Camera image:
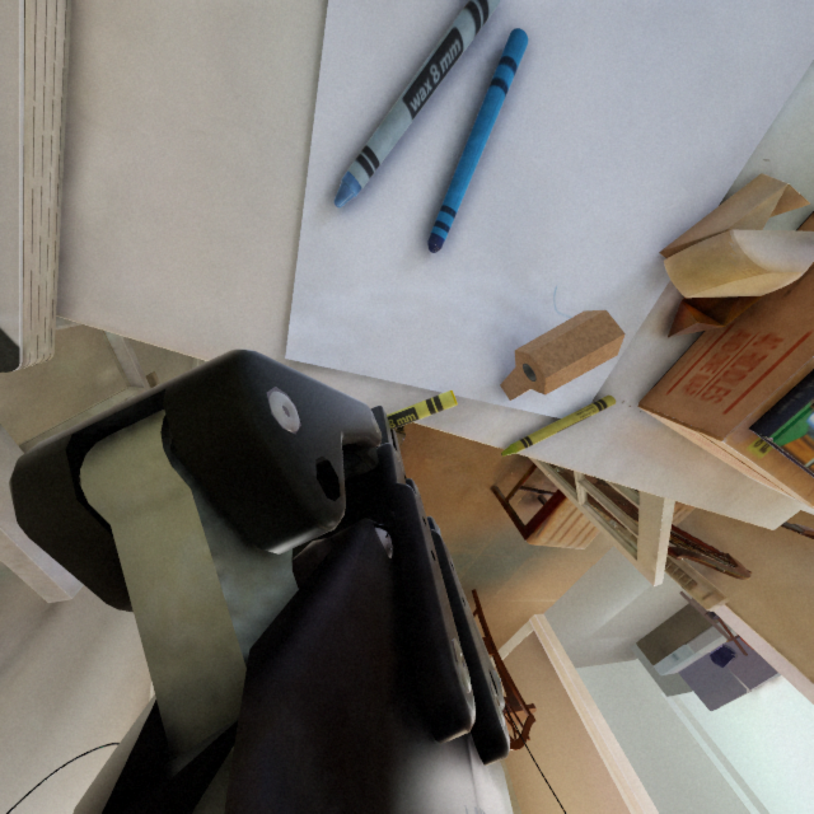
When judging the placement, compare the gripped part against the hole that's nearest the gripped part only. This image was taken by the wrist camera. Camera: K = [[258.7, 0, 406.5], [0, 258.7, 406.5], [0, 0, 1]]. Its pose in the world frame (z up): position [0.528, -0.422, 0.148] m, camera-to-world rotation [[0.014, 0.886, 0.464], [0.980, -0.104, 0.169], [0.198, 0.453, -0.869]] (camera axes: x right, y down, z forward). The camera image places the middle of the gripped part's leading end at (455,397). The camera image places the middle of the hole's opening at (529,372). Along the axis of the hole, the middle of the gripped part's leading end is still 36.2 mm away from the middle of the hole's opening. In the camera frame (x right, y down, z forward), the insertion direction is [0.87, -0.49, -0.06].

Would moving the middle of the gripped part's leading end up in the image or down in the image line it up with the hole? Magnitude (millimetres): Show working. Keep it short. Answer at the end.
Leading end at (455,397), hole at (529,372)
Gap along the axis ≈ 36.2 mm
Pushed straight in, it lands at (521,359)
Its miss has a component of 15.0 px up in the image
Scale that way ≈ 2.11 px/mm
Offset = 15.0 / 2.11 = 7.1 mm
Final answer: Down, 7.1 mm
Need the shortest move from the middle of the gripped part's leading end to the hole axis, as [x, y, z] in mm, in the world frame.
[5.5, 2.8, 3.6]
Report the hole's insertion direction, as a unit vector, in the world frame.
[-0.45, 0.89, 0.00]
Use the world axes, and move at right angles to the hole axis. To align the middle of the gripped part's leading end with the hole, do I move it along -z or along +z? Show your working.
Move down in the image ≈ 7.1 mm, along [0.74, 0.37, 0.56]
Move farther from the camera ≈ 0.5 mm, along [0.50, 0.26, -0.83]
z: 7.1 × 0.56 + 0.5 × -0.83 = 3.6 mm
Final answer: +z
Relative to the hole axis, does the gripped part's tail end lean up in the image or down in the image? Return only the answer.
Up
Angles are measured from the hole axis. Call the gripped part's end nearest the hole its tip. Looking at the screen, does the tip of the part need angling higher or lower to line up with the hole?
Higher
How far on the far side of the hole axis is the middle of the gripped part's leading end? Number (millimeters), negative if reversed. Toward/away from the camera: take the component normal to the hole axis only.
-0.5
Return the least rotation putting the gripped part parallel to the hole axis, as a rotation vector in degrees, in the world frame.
[-8, -4, 5]
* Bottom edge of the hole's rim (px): (534,380)
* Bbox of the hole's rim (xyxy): [523, 364, 535, 380]
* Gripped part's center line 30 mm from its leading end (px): (398,418)
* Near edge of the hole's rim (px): (532,370)
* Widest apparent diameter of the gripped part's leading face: 17 px
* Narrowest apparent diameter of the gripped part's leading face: 1 px
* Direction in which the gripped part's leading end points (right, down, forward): [0.92, -0.36, -0.15]
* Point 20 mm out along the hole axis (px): (491,393)
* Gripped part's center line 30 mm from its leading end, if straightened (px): (401,427)
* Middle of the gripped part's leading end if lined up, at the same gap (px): (462,410)
